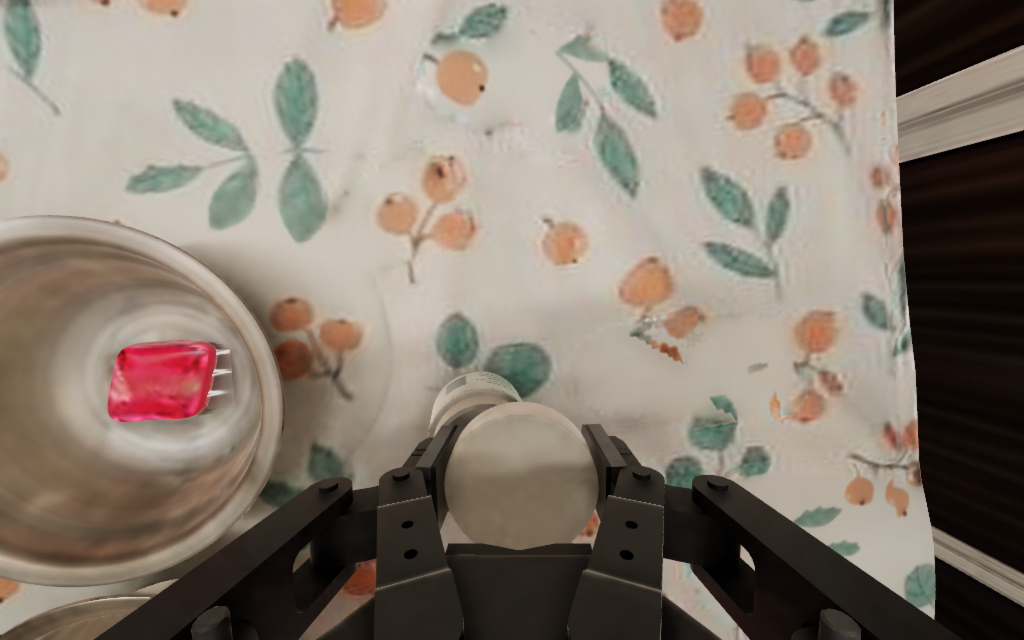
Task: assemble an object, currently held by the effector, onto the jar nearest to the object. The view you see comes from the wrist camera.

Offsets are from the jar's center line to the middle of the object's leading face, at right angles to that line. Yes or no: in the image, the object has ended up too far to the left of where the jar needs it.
No
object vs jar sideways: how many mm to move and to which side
12 mm, left
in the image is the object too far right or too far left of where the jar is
too far right
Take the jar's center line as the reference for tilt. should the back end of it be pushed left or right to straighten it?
right
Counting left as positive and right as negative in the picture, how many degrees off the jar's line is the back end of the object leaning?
10°
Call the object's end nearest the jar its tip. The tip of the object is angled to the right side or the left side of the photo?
It is angled to the right side.
